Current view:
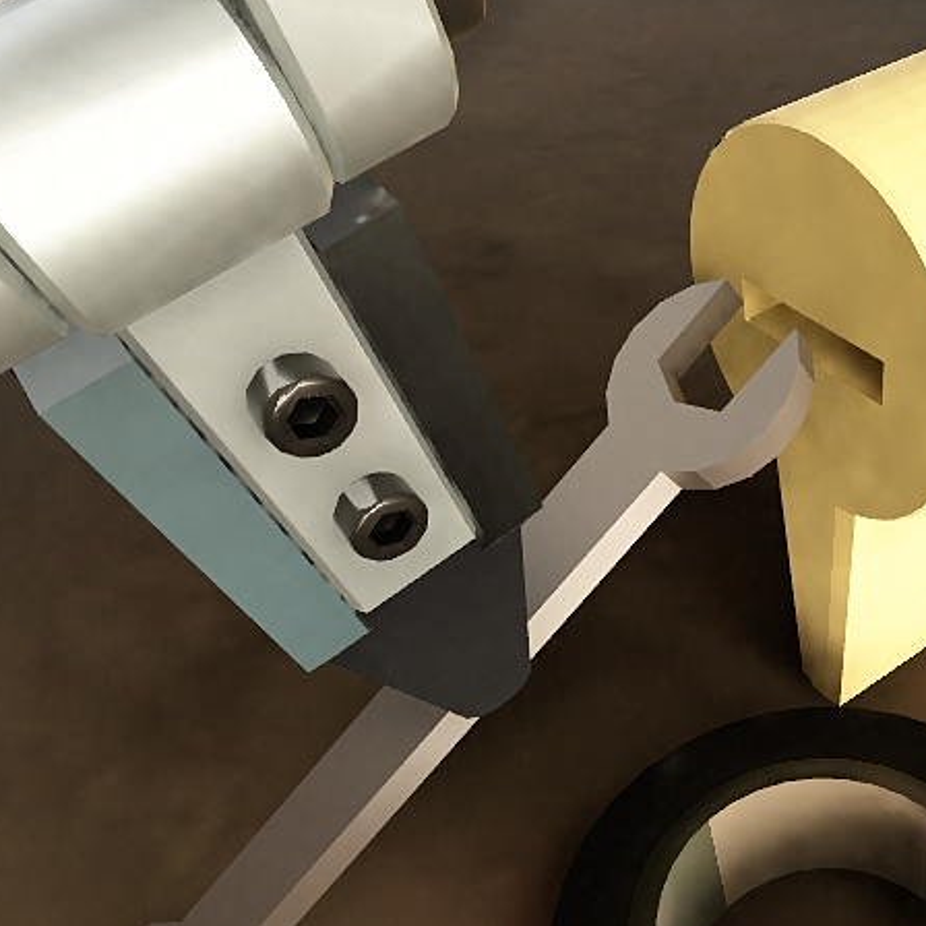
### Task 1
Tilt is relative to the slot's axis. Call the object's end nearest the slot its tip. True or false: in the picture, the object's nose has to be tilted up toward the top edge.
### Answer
False
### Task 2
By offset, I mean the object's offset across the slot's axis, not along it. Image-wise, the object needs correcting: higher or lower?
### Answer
Lower
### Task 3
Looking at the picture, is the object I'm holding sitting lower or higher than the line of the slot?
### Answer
higher
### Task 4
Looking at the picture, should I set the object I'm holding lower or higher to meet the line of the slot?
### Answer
lower
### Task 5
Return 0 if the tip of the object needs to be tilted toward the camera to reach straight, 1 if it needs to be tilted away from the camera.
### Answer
1
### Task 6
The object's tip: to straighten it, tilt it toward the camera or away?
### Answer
Away, by 20°.
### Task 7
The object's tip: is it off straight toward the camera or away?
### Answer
Toward, by 20°.
